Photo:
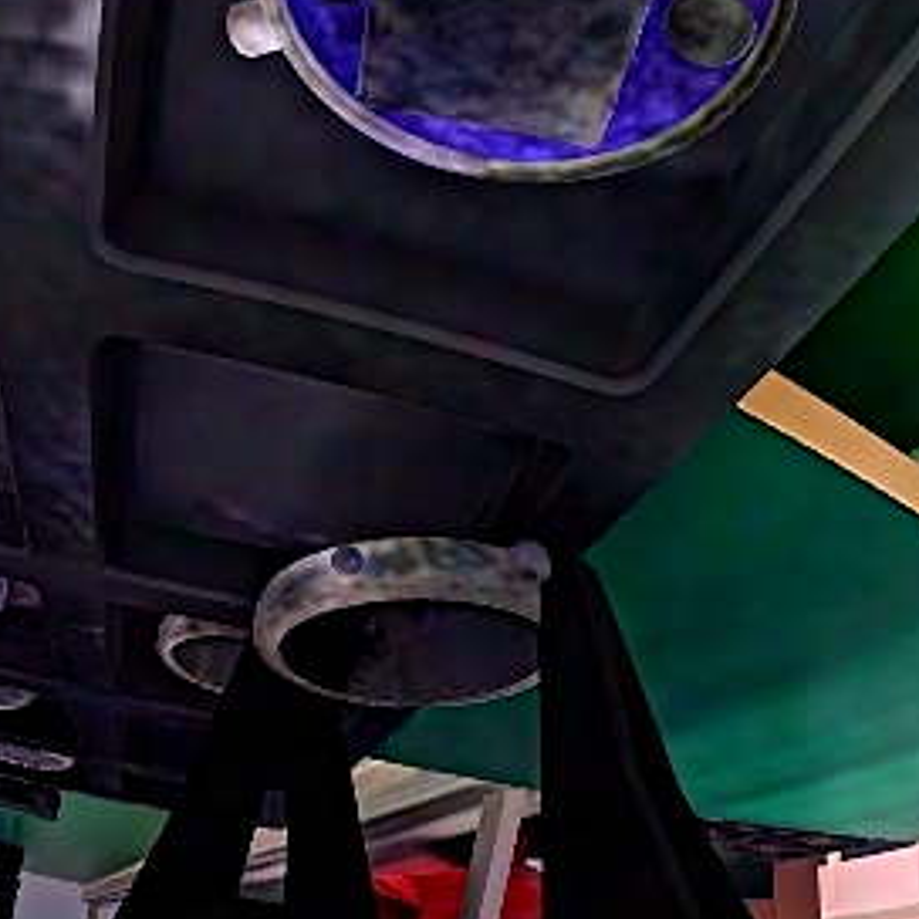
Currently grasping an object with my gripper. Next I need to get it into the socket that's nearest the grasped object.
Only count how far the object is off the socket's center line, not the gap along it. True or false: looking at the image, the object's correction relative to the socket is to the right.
False
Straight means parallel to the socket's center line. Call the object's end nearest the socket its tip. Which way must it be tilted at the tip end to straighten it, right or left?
right
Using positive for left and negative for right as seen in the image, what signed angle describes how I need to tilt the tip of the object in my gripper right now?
-5°
